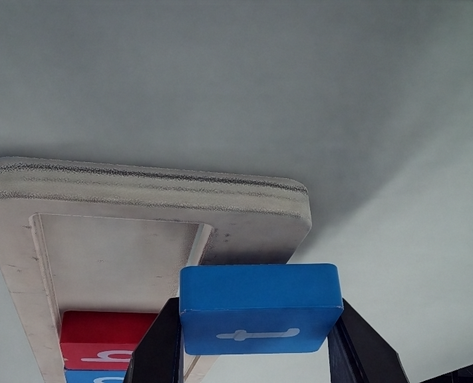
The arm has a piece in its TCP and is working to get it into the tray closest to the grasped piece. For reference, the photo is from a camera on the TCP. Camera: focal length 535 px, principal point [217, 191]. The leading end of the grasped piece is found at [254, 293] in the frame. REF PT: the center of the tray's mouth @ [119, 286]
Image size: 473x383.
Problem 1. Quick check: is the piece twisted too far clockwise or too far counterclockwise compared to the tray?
counterclockwise
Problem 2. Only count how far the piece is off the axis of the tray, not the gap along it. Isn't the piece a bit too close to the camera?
Yes
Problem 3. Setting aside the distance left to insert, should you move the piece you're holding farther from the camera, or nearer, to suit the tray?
Farther
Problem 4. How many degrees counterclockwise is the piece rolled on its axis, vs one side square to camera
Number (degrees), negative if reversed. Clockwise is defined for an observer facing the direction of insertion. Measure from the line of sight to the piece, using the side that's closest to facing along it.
-5
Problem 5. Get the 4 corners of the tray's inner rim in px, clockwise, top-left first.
[29, 213], [213, 224], [173, 331], [56, 328]
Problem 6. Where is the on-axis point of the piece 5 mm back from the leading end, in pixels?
[255, 314]
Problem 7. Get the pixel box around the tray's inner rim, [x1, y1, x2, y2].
[29, 213, 213, 331]
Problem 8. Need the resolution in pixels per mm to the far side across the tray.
1.6
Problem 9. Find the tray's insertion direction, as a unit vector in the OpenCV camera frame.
[-0.03, -0.85, 0.52]
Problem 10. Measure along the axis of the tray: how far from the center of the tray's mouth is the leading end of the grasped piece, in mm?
5 mm
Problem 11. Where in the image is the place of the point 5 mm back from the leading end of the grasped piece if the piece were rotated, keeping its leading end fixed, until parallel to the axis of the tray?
[255, 315]
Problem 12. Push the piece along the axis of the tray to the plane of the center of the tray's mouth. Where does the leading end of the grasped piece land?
[252, 272]
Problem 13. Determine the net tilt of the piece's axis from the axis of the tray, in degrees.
0°
